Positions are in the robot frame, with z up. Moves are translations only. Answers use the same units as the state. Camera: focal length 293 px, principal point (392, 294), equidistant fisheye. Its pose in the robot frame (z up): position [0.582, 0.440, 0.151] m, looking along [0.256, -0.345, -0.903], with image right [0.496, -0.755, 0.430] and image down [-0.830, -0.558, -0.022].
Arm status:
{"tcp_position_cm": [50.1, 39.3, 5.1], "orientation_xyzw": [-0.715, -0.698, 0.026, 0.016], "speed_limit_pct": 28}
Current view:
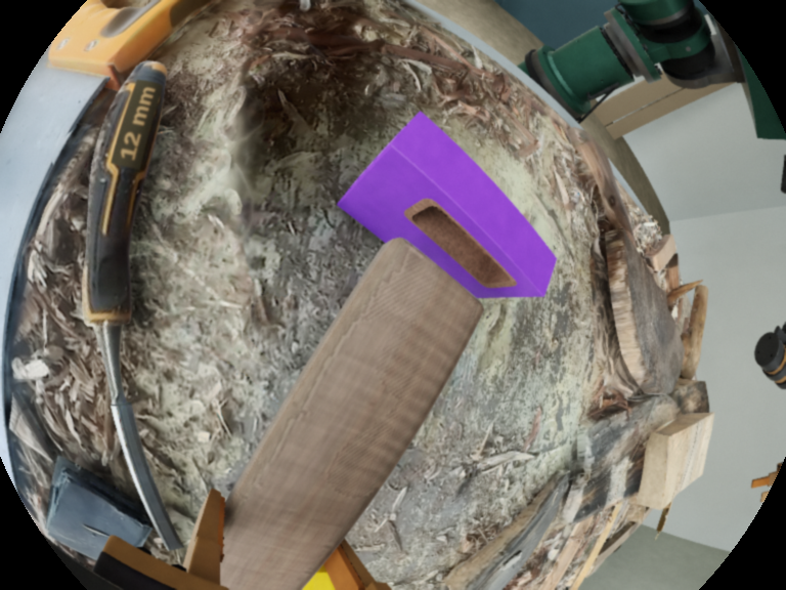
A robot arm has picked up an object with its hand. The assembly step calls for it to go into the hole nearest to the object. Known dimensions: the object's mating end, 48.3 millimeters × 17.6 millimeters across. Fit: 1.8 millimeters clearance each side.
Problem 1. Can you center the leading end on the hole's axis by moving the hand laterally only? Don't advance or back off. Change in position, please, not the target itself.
[0.0, -0.7, -0.4]
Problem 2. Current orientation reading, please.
[-0.715, -0.698, 0.026, 0.016]
